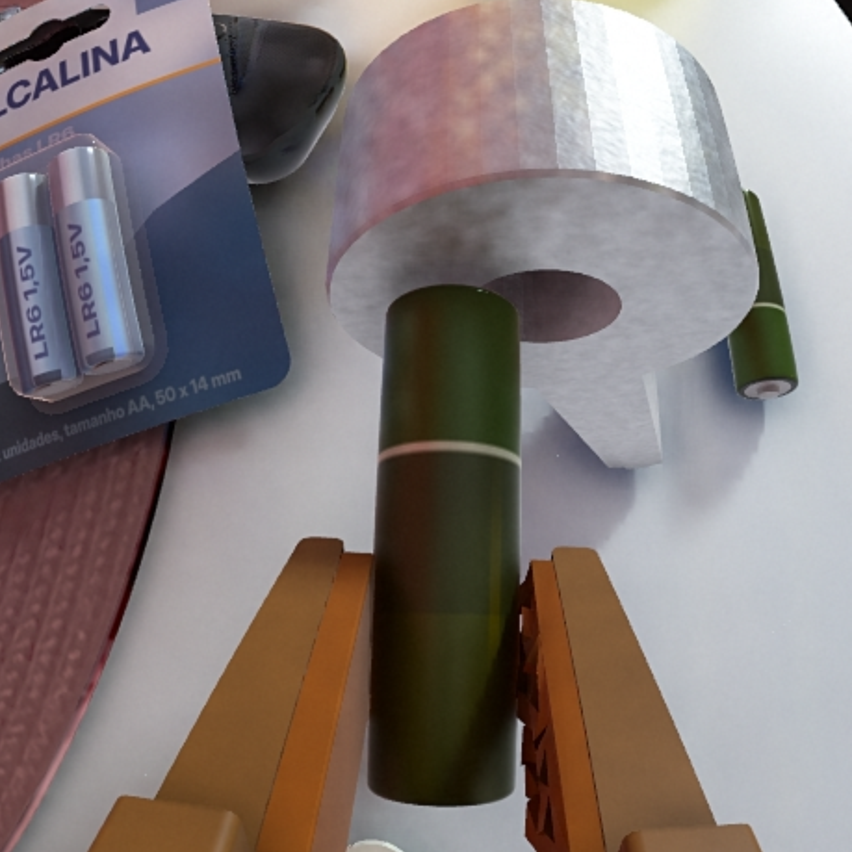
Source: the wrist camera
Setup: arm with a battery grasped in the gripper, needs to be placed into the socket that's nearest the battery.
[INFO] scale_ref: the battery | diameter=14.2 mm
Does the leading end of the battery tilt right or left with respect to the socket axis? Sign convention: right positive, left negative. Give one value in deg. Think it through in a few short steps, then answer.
Leading end at (453, 301)
50 mm back along its center line: (441, 792)
If it were straight, that would be at (448, 794)
The difference has a component of 8.0 px left
At about 10.53 px/mm, that's 8.0 / 10.53 = 0.8 mm
Its tail end leans asin(0.8 / 50) = 1° that way, so its leading end points right
Answer: 1

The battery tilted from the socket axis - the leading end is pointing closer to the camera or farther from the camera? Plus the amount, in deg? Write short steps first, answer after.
Leading end at (453, 301)
50 mm back along its center line: (441, 792)
If it were straight, that would be at (448, 794)
The difference has a component of 1.5 px farther from the camera
At about 2.16 px/mm, that's 1.5 / 2.16 = 0.7 mm
Its tail end leans asin(0.7 / 50) = 1° that way, so its leading end points closer to the camera
Answer: 1° closer

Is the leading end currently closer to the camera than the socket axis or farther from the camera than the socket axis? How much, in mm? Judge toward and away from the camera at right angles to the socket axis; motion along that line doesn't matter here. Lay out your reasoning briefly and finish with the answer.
Leading end at (453, 301), socket at (544, 309)
Gap along the axis ≈ 0.8 mm
Pushed straight in, it lands at (453, 295)
Its miss has a component of 15.8 px closer to the camera
Scale that way ≈ 4.35 px/mm
Offset = 15.8 / 4.35 = 3.6 mm
Answer: 3.6 mm closer

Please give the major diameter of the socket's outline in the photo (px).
155

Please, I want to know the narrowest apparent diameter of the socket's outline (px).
73

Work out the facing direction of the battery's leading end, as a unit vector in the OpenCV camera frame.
[0.02, -0.98, 0.18]

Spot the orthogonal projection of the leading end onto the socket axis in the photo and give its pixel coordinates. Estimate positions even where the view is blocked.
(544, 316)
